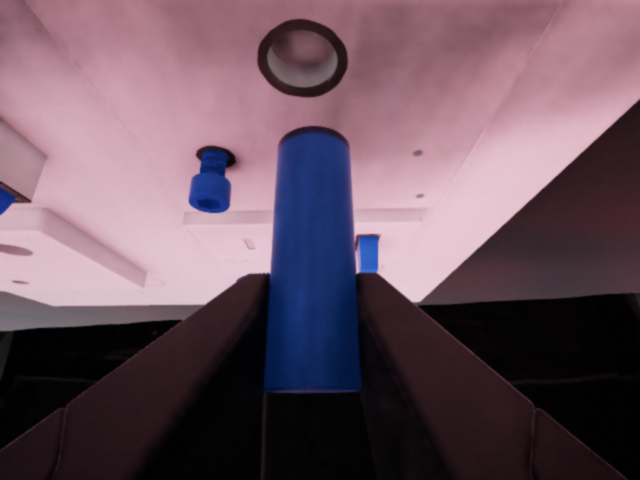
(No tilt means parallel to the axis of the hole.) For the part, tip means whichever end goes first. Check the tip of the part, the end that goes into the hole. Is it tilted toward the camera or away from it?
Away from it

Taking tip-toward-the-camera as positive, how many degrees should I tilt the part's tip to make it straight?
2 degrees

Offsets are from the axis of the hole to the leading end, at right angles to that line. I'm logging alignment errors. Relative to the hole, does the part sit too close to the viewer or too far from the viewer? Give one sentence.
It sits too far from the viewer.

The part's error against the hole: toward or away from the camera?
Away

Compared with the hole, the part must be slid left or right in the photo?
Left

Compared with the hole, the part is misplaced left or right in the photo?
Right

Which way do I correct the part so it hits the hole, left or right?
left
